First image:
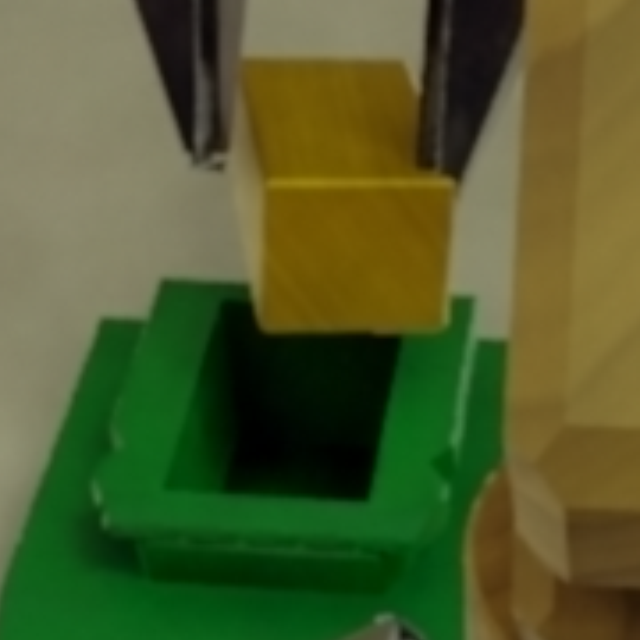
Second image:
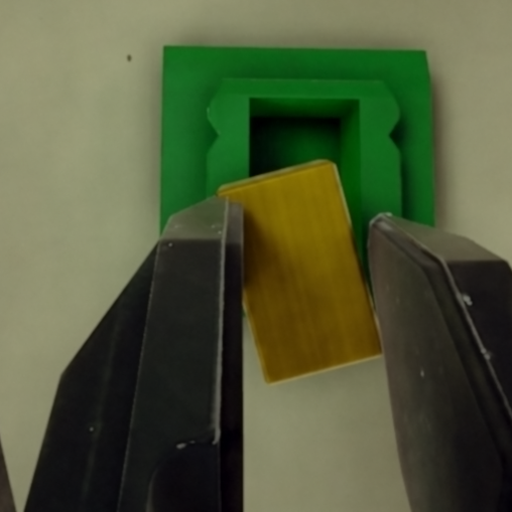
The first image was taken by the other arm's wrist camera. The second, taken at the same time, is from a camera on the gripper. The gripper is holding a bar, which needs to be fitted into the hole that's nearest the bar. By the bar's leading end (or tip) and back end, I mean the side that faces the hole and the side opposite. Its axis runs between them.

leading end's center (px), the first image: (335, 265)
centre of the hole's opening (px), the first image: (290, 396)
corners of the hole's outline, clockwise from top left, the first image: (219, 298), (409, 309), (370, 504), (160, 491)
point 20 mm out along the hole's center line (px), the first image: (273, 198)
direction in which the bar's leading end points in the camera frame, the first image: [-0.10, 0.78, 0.62]
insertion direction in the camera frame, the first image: [-0.02, 0.70, 0.72]
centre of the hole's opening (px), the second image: (305, 185)
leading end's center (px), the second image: (293, 259)
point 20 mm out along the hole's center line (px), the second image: (327, 170)
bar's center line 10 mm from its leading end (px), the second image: (297, 269)
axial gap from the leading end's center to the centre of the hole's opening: 6.1 mm
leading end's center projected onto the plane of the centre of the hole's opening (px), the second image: (288, 259)
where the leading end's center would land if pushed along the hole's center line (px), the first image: (339, 321)
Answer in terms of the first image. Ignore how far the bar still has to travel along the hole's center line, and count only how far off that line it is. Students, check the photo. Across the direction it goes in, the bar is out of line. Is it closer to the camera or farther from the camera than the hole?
Farther
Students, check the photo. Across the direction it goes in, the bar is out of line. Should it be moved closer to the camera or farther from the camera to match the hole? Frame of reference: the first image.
Closer
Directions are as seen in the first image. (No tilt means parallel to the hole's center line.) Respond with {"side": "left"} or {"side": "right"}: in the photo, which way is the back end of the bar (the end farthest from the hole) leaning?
{"side": "right"}
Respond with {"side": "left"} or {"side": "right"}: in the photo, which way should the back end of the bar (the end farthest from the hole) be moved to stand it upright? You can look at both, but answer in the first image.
{"side": "left"}
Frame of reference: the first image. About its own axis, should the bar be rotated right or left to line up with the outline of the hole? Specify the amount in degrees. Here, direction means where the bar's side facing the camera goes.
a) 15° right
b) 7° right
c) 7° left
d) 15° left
d
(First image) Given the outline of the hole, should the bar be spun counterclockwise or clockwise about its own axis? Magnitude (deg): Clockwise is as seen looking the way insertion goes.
clockwise, 15°
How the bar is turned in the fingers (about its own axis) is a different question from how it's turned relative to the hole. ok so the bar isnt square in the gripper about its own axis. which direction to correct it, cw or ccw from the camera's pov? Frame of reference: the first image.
cw
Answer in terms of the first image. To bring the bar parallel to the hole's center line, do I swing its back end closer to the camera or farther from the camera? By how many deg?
closer, 7°
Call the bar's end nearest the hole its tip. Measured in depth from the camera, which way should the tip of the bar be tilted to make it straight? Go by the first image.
Away from the camera
